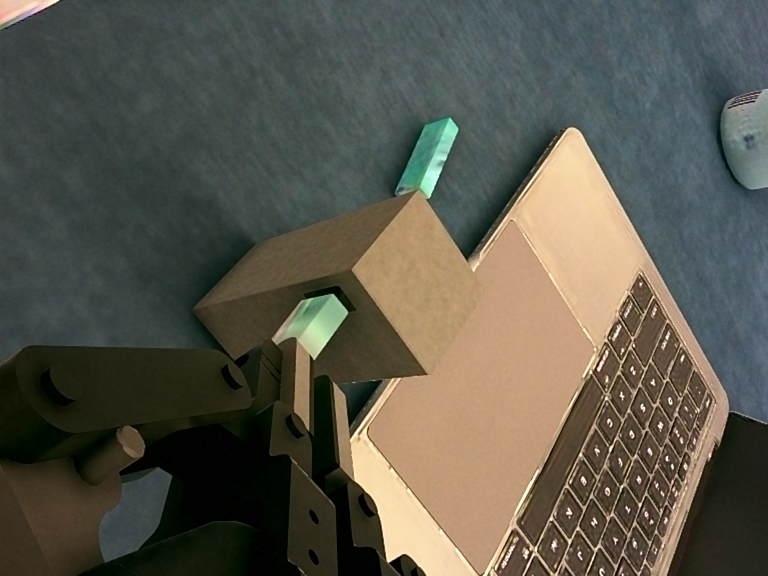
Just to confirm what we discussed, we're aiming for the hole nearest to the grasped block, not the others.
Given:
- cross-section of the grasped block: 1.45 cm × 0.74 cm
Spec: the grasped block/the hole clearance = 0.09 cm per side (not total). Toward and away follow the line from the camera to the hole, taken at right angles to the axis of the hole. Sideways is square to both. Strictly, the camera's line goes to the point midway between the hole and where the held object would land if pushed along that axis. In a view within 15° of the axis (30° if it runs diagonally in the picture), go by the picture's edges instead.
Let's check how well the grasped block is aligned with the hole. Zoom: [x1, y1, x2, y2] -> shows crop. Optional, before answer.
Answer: [280, 240, 400, 360]
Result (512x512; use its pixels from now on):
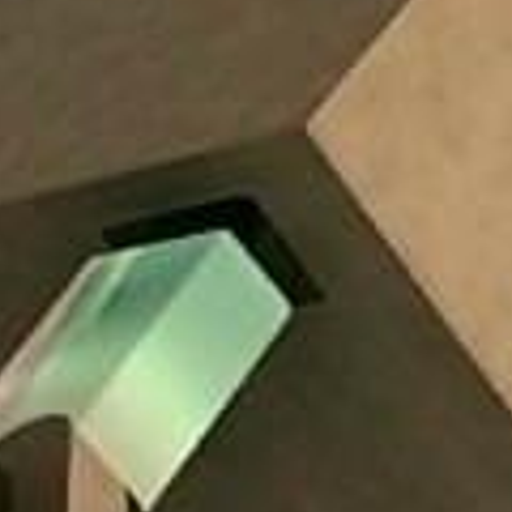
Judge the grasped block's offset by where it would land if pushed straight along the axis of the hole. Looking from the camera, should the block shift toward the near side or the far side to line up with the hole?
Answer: Far side
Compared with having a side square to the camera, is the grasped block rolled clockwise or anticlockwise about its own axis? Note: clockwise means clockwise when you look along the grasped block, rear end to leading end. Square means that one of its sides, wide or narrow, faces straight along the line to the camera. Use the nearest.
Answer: Clockwise
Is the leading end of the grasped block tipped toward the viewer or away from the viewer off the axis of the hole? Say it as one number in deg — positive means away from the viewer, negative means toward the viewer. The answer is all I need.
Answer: -2
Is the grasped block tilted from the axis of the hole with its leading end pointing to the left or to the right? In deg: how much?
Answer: Left, 2°
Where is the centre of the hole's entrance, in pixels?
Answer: [210, 264]
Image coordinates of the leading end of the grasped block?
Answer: [192, 281]
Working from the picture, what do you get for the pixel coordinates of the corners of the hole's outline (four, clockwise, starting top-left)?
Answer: [96, 229], [249, 192], [330, 300], [174, 331]
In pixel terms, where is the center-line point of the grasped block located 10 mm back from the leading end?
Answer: [110, 390]
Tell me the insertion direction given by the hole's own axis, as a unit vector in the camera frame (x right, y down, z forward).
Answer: [0.50, -0.63, 0.59]
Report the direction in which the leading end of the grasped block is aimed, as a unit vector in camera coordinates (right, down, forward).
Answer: [0.48, -0.67, 0.56]
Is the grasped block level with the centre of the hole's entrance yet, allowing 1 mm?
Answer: No
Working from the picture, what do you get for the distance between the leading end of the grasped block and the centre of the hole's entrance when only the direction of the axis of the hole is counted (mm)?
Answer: 3.3 mm
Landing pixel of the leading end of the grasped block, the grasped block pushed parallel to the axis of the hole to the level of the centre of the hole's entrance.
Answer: [219, 248]
